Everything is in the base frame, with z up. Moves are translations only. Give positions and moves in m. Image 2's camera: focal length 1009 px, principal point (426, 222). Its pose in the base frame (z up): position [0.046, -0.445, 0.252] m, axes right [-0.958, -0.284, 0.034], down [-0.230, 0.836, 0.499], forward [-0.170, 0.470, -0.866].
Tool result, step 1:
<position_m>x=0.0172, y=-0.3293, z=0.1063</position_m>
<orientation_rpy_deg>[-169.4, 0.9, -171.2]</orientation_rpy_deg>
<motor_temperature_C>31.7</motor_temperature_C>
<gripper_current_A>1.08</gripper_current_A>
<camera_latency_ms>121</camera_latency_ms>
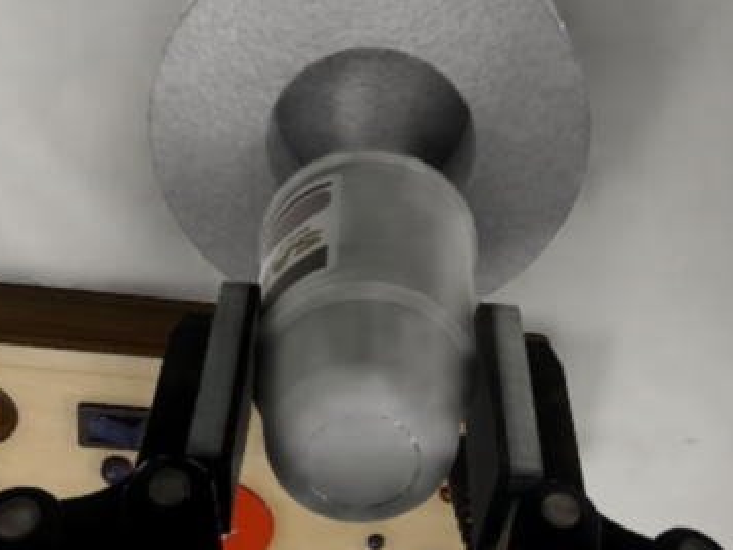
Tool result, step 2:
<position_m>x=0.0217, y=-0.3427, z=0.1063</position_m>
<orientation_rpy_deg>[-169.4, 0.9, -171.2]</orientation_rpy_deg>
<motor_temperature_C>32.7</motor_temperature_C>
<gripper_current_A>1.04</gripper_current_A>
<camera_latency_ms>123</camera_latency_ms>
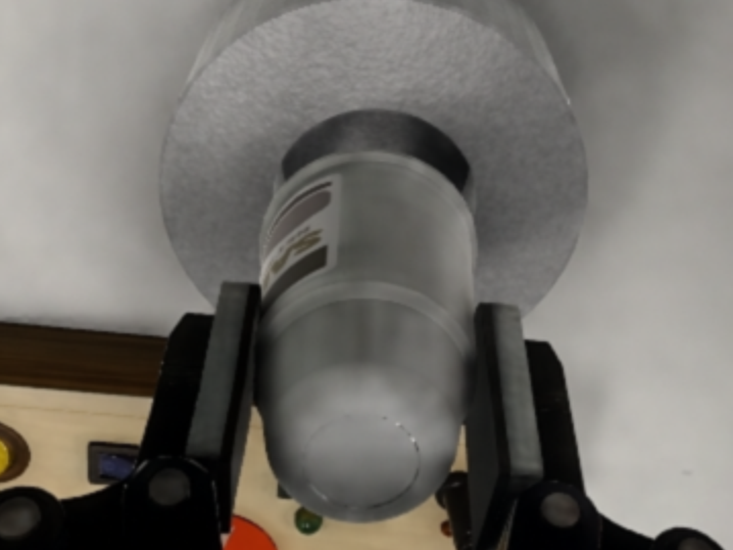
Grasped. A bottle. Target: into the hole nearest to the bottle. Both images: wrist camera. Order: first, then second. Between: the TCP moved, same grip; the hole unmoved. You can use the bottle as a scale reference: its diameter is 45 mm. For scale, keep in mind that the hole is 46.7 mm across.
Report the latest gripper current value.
1.04 A
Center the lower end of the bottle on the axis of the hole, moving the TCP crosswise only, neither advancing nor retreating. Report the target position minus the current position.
x=-0.0016, y=0.0018, z=0.0000
